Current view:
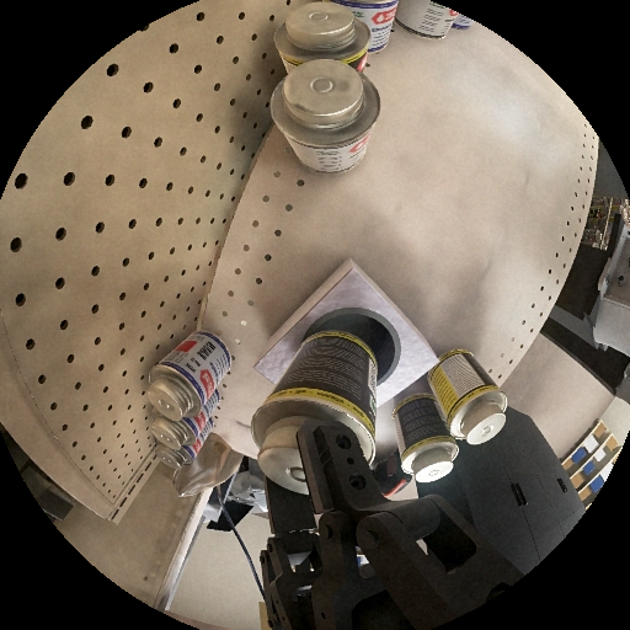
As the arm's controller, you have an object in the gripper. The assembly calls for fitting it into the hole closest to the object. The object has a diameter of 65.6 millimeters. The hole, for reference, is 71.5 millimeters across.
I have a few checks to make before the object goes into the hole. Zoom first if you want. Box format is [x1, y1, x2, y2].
[180, 230, 480, 530]
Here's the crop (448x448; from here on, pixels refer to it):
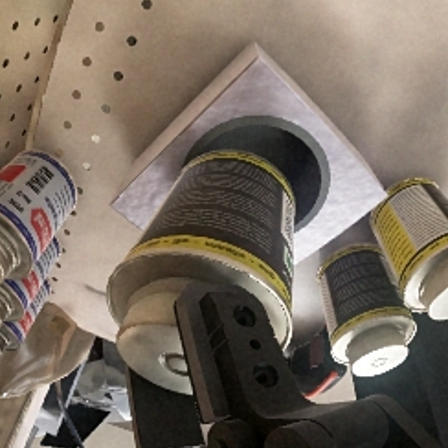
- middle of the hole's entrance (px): [255, 187]
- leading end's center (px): [232, 206]
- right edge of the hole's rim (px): [321, 184]
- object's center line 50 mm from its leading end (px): [212, 269]
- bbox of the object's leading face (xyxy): [172, 148, 295, 254]
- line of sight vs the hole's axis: 32 degrees
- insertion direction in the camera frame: [0.10, -0.37, 0.92]
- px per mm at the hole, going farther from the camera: 1.6
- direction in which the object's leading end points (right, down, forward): [0.23, -0.31, 0.92]
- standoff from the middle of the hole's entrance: 9.4 mm
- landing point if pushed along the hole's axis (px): [232, 196]

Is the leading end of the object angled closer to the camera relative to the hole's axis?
no

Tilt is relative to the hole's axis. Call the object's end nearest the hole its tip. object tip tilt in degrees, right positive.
8

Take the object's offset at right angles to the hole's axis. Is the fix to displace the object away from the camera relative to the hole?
No

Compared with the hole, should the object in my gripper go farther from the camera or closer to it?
It should go closer to the camera.
